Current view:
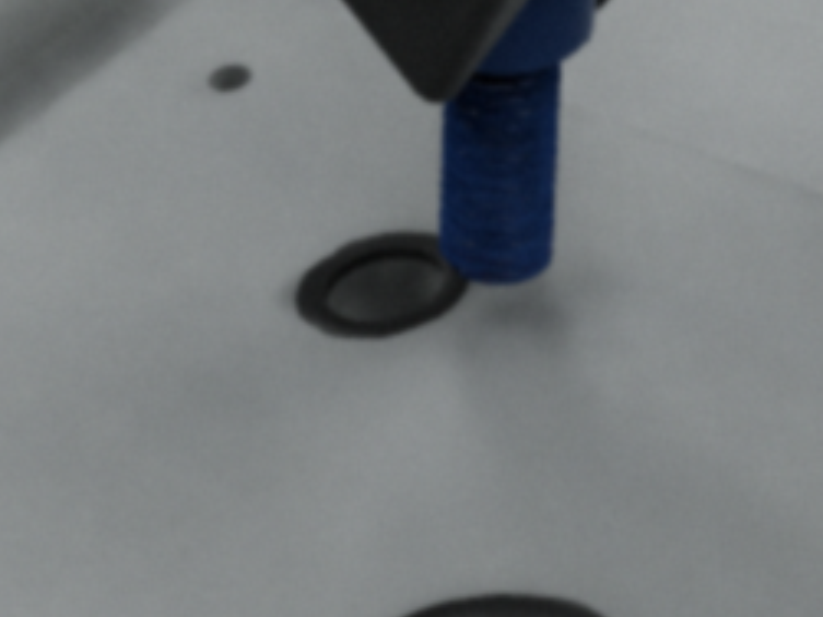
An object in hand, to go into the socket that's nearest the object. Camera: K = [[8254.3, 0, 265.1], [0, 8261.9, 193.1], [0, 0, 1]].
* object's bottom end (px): (496, 251)
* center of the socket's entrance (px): (384, 284)
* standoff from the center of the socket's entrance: 4.7 mm
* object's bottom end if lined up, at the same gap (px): (372, 231)
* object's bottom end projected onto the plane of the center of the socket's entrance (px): (507, 304)
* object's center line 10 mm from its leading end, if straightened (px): (470, 137)

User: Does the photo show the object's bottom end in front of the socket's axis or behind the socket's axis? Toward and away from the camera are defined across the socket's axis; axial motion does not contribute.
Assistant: in front

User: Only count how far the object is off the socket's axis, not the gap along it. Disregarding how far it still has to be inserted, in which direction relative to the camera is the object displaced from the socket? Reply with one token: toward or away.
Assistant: toward

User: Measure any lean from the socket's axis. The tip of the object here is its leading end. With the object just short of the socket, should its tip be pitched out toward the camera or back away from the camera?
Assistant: Out toward the camera

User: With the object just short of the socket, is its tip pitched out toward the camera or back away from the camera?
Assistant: Back away from the camera

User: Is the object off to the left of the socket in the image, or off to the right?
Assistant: It's off to the right.

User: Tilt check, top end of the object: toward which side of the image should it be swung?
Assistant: Left
